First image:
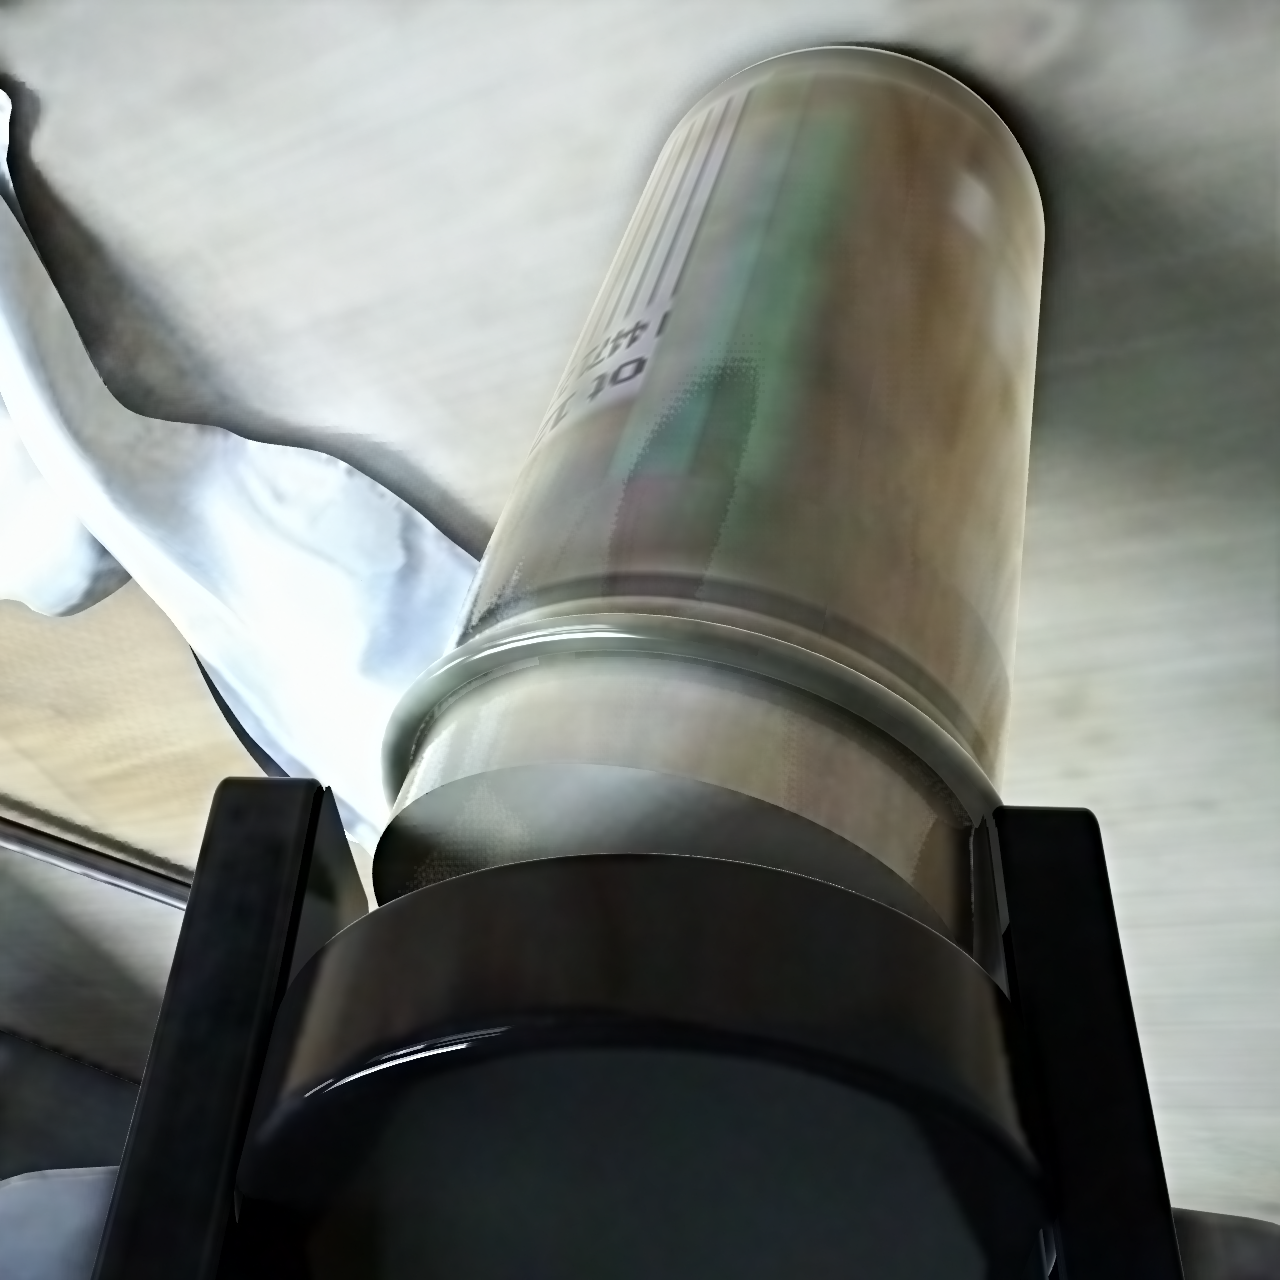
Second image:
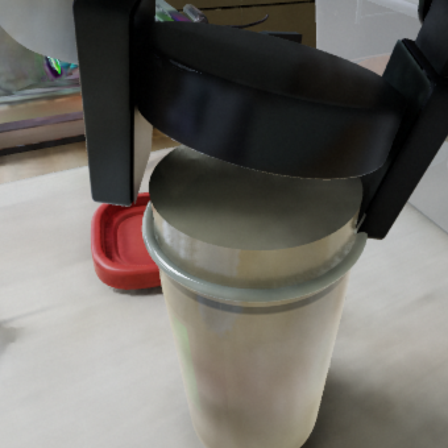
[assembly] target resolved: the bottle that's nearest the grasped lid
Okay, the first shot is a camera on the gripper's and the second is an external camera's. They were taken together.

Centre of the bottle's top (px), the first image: (660, 955)
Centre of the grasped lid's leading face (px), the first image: (649, 1091)
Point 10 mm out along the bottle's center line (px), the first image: (629, 1080)
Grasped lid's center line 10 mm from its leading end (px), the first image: (643, 1238)
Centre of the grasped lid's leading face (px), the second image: (267, 118)
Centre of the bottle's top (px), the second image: (258, 178)
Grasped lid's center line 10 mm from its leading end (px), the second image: (278, 67)
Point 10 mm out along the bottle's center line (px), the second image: (258, 135)
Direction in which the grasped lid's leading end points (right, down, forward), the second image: [-0.24, 0.80, 0.55]
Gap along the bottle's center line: 12.0 mm
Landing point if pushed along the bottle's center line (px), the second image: (266, 169)
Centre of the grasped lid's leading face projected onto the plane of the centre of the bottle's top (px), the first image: (686, 936)

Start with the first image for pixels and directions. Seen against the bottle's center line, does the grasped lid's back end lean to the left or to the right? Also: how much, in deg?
Right, 10.0°

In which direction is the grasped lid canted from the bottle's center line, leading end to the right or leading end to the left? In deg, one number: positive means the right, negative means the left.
-10.0

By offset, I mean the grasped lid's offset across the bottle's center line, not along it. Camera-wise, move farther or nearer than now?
Farther

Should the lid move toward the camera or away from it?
away

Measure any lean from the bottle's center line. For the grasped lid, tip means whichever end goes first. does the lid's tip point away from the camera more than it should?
yes

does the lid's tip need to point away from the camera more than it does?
no

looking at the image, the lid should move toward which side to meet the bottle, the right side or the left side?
the left side

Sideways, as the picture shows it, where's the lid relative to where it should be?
Too far right

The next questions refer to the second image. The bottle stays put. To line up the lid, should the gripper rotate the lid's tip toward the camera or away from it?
Rotate the tip 6.5° away from the camera.

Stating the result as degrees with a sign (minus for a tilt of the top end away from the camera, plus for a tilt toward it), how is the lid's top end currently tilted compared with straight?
-6.5°

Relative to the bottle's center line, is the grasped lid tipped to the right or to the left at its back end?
Right

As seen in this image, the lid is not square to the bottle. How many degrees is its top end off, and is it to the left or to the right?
10.4 degrees, to the right
